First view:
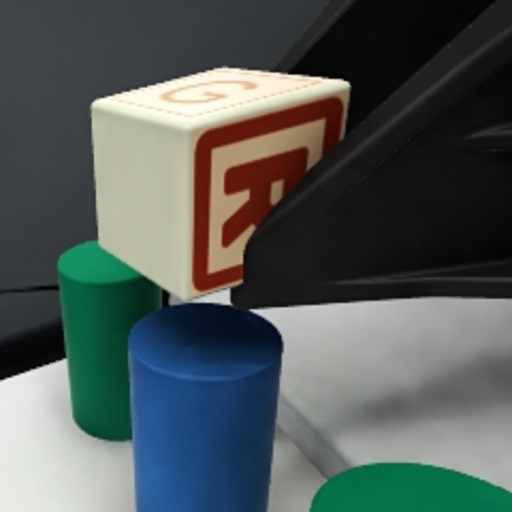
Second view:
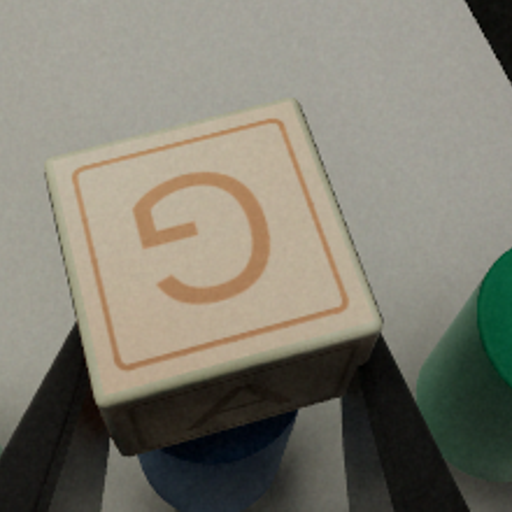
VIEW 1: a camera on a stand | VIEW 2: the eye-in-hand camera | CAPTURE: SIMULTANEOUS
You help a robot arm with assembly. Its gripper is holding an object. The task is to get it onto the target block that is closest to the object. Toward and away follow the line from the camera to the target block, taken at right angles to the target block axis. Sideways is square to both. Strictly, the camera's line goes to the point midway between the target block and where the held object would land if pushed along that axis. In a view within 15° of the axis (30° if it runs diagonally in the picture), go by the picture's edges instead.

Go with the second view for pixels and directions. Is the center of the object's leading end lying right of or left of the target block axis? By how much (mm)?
0.0 mm
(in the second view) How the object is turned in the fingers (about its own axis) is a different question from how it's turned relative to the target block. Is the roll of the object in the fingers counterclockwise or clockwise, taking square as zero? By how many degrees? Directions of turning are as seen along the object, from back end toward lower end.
Counterclockwise, 17.8°
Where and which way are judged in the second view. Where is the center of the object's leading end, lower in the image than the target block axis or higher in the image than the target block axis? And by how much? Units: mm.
Higher, 0.3 mm
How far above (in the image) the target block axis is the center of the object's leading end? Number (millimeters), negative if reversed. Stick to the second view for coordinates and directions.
0.3
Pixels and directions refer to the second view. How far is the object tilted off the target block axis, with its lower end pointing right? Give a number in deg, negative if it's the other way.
-0.7
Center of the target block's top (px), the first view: (202, 336)
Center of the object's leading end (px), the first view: (202, 253)
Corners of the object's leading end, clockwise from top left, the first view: (96, 247), (217, 212), (331, 260), (185, 306)
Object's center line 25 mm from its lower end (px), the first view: (204, 116)
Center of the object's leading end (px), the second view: (208, 318)
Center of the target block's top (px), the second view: (208, 357)
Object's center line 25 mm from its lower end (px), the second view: (210, 249)
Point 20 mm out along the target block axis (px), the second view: (208, 316)
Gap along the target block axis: 18.2 mm
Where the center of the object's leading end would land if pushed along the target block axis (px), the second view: (208, 355)
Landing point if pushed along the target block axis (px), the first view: (201, 336)
